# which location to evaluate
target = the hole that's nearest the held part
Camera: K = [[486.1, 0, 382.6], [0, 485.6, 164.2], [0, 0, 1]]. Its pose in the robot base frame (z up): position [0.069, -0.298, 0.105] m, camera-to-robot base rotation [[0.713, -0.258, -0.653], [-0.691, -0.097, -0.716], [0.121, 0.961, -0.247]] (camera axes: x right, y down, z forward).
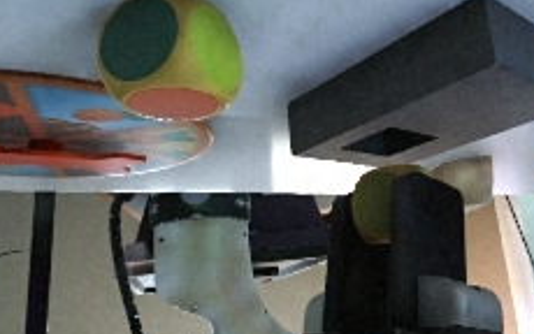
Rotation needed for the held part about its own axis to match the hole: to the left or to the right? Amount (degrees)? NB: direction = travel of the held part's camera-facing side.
left, 15°
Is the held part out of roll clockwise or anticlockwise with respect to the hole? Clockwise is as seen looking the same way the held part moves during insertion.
clockwise
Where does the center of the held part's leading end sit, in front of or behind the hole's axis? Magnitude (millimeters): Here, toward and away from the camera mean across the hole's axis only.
Can't tell exactly from this view: probably between 4.0 mm in front and 7.0 mm behind. A closer look or another angle would help.
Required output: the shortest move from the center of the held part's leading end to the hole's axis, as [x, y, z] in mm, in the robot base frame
[-0.2, -0.1, 0.0]
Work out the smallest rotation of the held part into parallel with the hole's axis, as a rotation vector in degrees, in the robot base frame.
[0, 0, 0]
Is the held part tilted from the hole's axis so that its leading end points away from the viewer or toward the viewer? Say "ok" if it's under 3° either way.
ok
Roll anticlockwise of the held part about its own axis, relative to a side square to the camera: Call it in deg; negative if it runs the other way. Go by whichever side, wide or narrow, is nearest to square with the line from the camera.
26
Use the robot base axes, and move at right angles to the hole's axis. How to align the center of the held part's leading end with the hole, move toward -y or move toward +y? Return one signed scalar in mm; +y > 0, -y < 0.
-0.1
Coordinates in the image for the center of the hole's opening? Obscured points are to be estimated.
(389, 143)
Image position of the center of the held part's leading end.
(393, 172)
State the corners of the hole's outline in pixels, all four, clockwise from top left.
(338, 149), (390, 126), (439, 137), (387, 156)
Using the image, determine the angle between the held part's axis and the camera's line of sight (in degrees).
76°
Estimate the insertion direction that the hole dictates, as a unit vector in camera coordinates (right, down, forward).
[-0.12, -0.96, 0.25]
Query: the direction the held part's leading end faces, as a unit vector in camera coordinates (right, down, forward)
[-0.12, -0.96, 0.26]
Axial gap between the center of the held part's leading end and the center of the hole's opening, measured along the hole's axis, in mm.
9.0 mm
